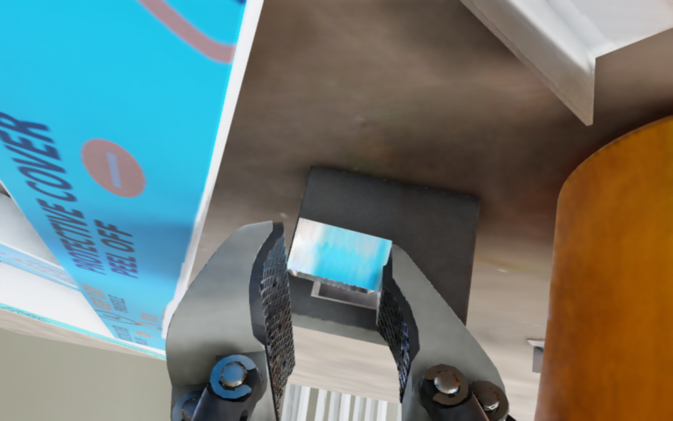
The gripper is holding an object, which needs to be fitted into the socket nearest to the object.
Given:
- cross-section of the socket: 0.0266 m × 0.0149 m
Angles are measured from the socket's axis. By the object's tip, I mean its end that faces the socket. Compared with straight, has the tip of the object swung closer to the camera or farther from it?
farther

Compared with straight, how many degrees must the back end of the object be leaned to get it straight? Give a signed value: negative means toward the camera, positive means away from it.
+12°

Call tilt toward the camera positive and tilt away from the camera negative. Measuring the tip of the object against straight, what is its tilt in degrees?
-12°

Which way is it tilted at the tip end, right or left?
left

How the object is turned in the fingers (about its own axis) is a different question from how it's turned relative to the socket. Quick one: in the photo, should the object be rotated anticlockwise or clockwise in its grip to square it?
It should be rotated anticlockwise in its grip.

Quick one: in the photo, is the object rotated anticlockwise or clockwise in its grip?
It's rotated clockwise in its grip.

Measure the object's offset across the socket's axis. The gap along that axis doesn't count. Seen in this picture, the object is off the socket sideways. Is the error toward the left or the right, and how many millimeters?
Toward the left, 7.2 mm

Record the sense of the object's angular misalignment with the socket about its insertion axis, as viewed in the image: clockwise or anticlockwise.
clockwise
